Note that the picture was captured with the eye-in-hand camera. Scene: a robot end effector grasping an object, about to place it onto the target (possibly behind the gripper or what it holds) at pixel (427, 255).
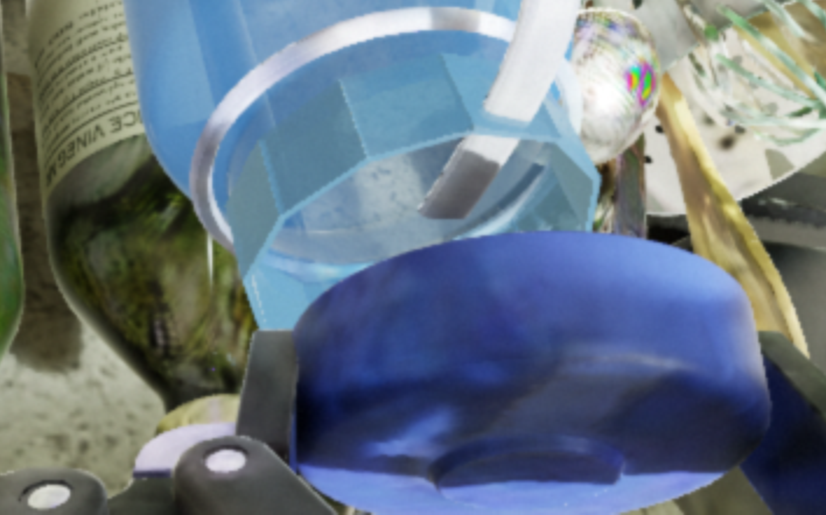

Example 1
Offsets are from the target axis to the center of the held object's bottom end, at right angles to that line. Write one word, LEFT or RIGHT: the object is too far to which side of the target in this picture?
RIGHT
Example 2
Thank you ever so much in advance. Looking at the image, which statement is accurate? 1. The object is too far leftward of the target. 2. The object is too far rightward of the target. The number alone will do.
2
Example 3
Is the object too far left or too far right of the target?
right
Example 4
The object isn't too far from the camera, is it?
No, it isn't.
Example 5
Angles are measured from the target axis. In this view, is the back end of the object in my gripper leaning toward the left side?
Yes
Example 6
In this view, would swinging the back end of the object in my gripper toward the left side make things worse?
Yes
